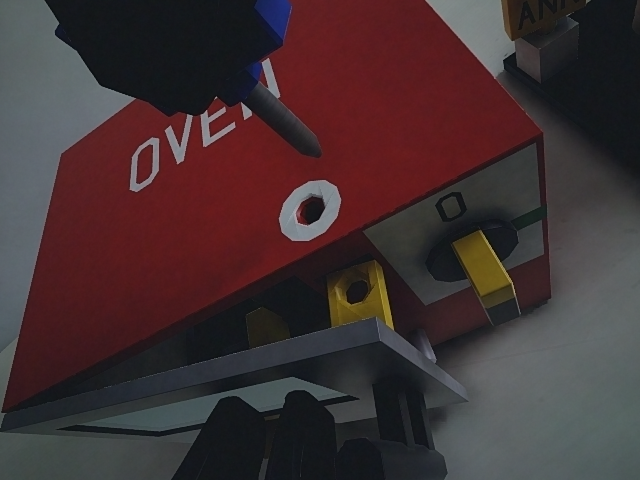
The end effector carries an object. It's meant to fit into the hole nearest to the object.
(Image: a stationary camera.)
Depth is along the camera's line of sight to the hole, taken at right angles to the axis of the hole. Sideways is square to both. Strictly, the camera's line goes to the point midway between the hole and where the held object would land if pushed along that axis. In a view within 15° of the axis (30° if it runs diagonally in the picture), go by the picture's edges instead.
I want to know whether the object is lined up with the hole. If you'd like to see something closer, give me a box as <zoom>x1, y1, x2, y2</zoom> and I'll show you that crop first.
<zoom>220, 40, 430, 250</zoom>
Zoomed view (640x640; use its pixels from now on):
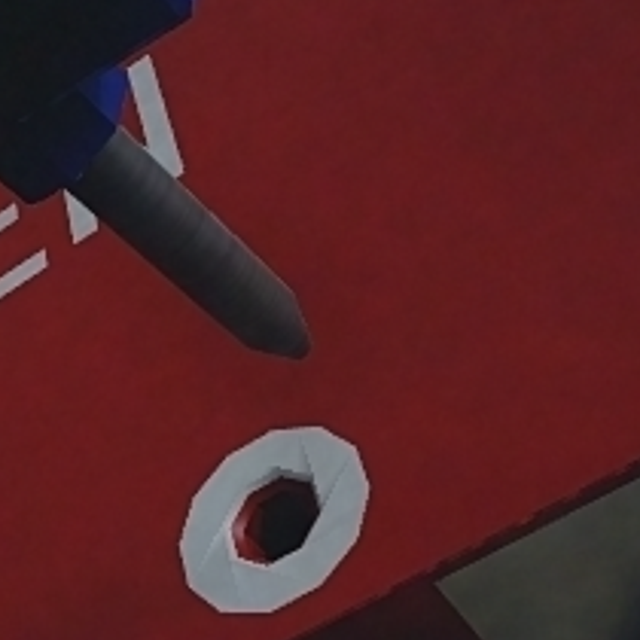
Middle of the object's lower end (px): (303, 351)
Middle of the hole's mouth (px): (271, 517)
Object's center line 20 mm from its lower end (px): (140, 201)
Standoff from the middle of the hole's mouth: 12.9 mm
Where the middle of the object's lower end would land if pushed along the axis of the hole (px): (368, 434)
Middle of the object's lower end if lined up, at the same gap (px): (198, 443)
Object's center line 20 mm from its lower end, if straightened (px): (175, 186)
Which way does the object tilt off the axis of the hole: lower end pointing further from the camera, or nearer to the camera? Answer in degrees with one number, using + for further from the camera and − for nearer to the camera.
-6
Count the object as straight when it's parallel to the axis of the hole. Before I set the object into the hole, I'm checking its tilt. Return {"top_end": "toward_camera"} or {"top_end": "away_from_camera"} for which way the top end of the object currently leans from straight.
{"top_end": "away_from_camera"}
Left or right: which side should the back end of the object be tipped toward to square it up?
Right
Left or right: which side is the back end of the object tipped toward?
Left
